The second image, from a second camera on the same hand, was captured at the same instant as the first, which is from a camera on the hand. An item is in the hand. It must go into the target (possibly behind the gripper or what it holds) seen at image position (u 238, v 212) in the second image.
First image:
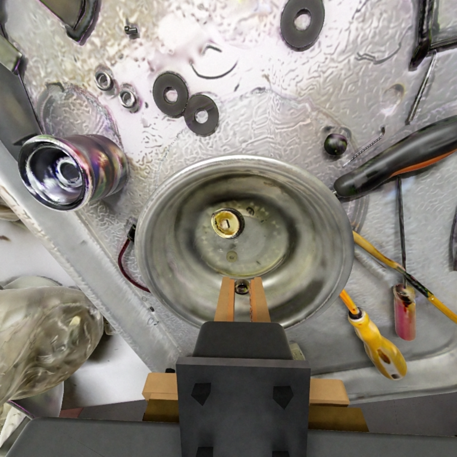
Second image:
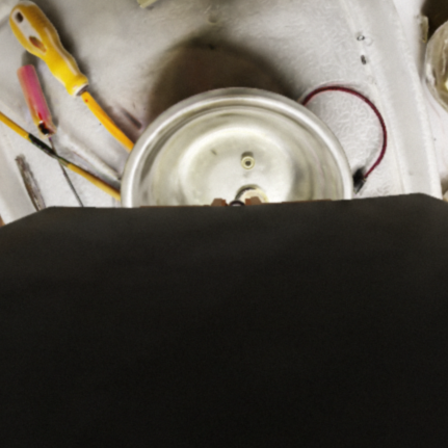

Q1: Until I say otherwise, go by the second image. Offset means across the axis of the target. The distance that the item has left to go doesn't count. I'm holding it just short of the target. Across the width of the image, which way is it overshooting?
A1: To the left.
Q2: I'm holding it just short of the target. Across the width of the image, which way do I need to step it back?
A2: To the right.
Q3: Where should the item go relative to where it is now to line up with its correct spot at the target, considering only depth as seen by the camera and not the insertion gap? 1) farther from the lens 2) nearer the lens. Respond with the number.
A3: 1
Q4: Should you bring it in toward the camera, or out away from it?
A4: Out away from it
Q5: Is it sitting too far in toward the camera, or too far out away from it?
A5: Too far in toward the camera
